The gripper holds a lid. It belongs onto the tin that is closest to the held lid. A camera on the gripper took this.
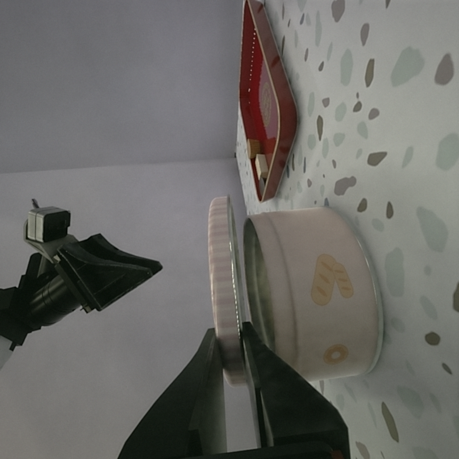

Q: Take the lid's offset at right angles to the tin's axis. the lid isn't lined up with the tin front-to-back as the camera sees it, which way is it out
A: forward, toward the camera
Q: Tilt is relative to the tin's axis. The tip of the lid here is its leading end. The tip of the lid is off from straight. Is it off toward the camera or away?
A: toward
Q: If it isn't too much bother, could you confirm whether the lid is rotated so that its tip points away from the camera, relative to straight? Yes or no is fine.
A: No
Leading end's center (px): [240, 283]
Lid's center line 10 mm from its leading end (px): [228, 285]
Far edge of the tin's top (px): [246, 293]
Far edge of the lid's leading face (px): [242, 285]
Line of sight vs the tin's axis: 82 degrees
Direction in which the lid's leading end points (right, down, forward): [0.99, -0.11, -0.05]
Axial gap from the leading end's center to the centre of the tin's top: 12.5 mm
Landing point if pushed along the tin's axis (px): [257, 282]
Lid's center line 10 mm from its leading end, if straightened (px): [228, 285]
